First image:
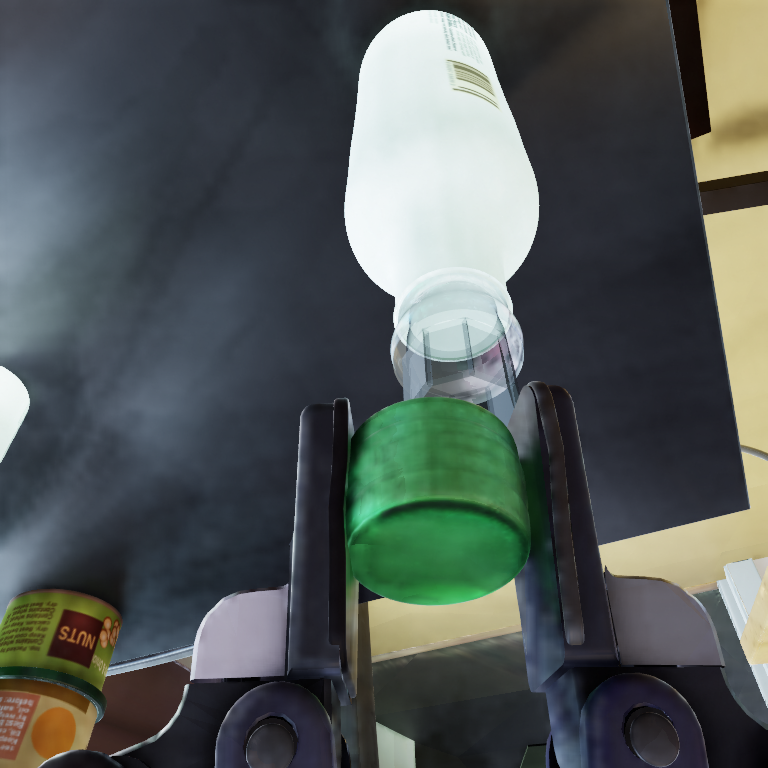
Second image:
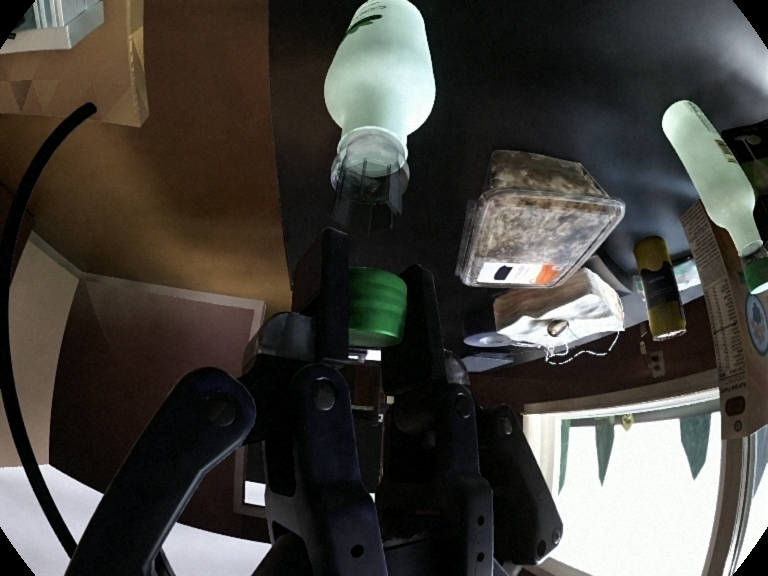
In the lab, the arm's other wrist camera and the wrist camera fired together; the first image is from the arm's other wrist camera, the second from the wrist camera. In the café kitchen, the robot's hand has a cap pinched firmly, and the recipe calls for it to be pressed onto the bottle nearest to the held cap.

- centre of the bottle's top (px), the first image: [464, 414]
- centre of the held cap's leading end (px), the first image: [430, 456]
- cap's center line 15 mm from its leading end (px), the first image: [435, 541]
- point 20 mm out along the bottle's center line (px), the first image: [476, 508]
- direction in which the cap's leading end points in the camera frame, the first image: [0.00, -0.66, 0.75]
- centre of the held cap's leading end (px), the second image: [365, 283]
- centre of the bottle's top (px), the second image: [365, 215]
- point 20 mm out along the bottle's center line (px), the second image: [359, 276]
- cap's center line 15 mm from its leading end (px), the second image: [360, 331]
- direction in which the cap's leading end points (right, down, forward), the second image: [0.08, -0.93, 0.35]
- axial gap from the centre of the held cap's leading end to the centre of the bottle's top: 16.8 mm
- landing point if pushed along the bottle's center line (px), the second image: [369, 236]
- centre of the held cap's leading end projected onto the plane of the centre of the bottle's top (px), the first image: [424, 379]
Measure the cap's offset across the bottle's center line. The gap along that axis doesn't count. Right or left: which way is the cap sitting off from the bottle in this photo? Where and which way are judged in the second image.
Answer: right
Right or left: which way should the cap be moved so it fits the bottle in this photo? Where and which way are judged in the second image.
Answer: left
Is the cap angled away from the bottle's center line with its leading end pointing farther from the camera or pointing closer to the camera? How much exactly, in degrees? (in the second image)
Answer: closer, 2°
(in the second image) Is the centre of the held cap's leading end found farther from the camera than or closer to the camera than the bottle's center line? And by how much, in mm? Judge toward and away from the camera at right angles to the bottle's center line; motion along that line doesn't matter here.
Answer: farther, 11.2 mm
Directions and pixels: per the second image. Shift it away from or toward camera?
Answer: Toward
